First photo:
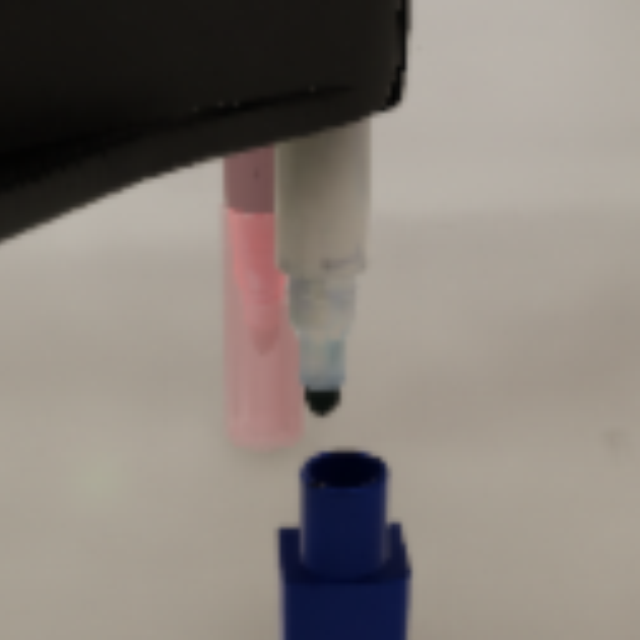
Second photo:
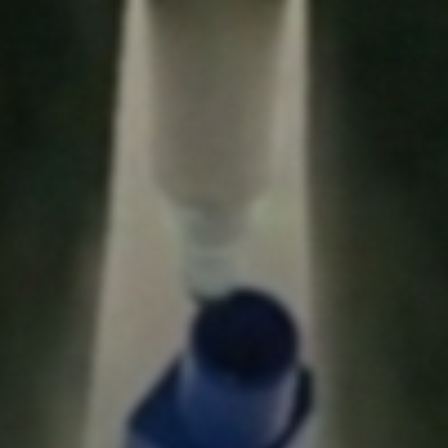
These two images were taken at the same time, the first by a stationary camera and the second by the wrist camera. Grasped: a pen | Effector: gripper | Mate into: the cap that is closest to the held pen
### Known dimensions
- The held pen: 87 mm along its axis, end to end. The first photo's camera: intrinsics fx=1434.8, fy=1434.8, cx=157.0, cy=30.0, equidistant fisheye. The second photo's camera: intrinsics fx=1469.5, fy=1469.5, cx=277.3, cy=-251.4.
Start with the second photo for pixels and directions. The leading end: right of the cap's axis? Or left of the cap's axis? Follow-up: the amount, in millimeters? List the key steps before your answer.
Leading end at (209, 299), cap at (244, 335)
Gap along the axis ≈ 5.2 mm
Pushed straight in, it lands at (204, 336)
Its miss has a component of 40.2 px left
Scale that way ≈ 12.81 px/mm
Offset = 40.2 / 12.81 = 3.1 mm
=> Left, 3.1 mm

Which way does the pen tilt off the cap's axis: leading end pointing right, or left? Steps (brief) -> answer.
Leading end at (209, 299)
20 mm back along its center line: (213, 117)
If it were straight, that would be at (232, 133)
The difference has a component of 21.3 px left
At about 14.73 px/mm, that's 21.3 / 14.73 = 1.4 mm
Its top leans asin(1.4 / 20) = 4° that way, so its leading end points right
=> Right

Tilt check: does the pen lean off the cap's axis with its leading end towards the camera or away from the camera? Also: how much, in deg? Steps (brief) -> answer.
If it were straight, the pen would be seen about 32° from end-on
It's seen about 36° from end-on
Its top leans 36 - 32 = 4° away from the camera, so its leading end points towards the camera
=> Towards, 4°

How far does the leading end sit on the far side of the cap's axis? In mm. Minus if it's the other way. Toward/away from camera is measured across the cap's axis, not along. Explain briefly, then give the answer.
The second photo: leading end at (209, 299), cap at (244, 335)
The first photo: leading end at (322, 414), cap at (344, 469)
Let g be the gap along the axis, d the offset away from the second photo's camera, and s the offset to the right in the second photo
s ≈ -3.1 mm
In the second photo it looks 2.0 mm out along the axis: 0.51 g + 0.86 d + 0.02 s = 2.0
In the first photo it looks 5.6 mm out along the axis: 0.87 g + 0.27 d - 0.41 s = 5.6
Solving: g = 5.2 mm, d = -0.7 mm
=> -0.7
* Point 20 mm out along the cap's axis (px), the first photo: (345, 287)
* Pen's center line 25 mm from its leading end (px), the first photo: (323, 172)
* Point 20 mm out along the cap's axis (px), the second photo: (271, 179)
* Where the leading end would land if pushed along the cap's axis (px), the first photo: (322, 458)

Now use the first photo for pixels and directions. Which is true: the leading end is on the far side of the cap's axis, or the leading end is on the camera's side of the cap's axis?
Far side

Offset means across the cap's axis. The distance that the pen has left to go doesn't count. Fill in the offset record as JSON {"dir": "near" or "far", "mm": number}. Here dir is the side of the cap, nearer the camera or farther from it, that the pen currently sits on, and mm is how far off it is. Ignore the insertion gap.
{"dir": "far", "mm": 2.3}
